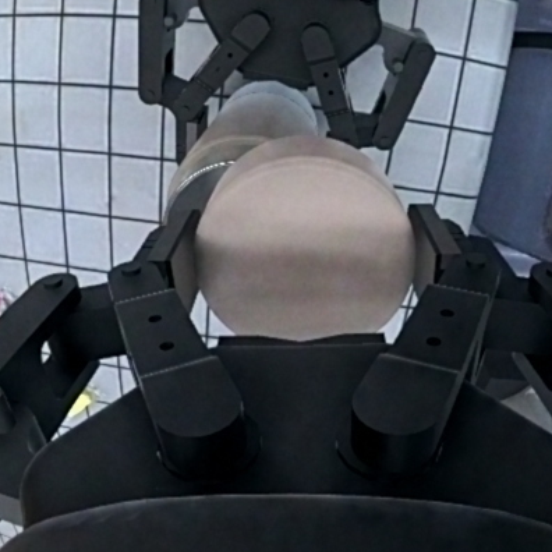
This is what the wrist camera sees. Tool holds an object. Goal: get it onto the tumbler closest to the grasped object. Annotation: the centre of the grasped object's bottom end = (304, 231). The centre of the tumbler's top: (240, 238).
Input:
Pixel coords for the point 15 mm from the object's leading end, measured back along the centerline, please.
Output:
(304, 251)
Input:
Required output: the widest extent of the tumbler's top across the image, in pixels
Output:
162
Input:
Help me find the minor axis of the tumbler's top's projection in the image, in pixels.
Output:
145
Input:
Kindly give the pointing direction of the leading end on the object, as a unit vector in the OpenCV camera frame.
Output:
[0.00, -0.40, 0.92]
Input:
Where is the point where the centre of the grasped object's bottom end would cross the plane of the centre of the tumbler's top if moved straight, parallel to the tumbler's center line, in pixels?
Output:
(304, 219)
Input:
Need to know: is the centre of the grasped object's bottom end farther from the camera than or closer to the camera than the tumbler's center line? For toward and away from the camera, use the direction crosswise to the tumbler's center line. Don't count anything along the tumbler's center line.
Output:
Closer
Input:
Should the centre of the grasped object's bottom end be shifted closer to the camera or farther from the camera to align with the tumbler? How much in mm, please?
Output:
10 mm farther
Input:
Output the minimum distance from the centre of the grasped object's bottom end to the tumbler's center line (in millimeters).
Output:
23
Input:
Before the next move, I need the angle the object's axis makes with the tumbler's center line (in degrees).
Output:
0.6
